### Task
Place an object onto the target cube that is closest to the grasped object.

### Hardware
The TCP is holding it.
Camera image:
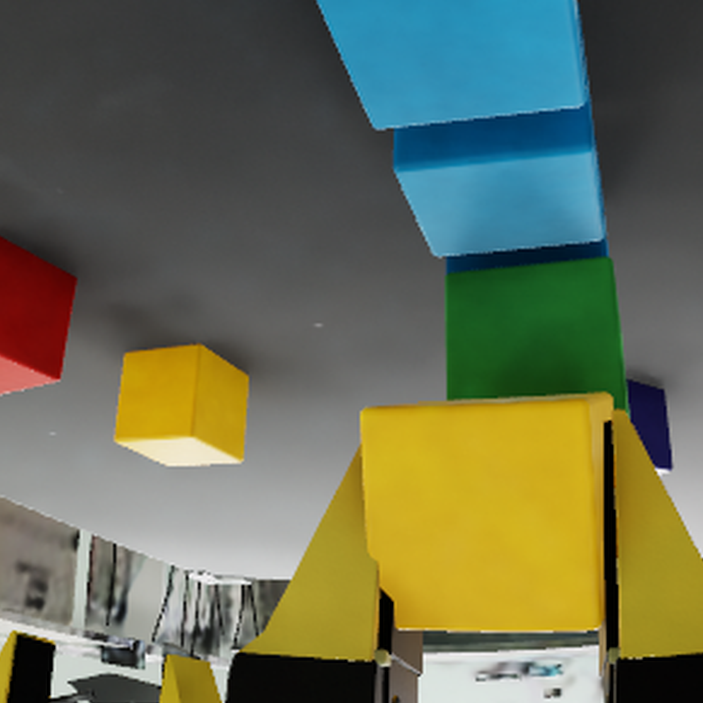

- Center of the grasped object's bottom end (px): x=495, y=400
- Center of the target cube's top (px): x=505, y=209
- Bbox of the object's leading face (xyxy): [356, 391, 612, 407]
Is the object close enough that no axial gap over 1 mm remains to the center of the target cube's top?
No
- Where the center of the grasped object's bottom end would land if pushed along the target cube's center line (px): x=488, y=199
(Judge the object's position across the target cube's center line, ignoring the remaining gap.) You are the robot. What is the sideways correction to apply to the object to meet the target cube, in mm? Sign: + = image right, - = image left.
+2.6 mm
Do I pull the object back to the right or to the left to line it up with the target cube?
right
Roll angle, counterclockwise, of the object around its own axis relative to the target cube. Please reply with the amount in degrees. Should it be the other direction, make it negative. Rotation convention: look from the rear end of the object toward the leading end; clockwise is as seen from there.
5
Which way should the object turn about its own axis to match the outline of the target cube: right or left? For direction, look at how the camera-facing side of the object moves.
Right
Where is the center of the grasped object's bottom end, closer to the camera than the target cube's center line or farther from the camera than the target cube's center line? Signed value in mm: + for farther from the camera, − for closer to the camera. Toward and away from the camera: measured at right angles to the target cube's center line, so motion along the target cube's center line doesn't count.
-3.1
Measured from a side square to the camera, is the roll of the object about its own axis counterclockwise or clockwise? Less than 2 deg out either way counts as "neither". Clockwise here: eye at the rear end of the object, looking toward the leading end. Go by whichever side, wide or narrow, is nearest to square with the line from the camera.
Counterclockwise
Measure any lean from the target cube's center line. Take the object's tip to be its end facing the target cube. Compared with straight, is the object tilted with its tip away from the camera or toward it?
It's tilted with its tip toward the camera.
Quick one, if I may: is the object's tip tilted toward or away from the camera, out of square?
Toward
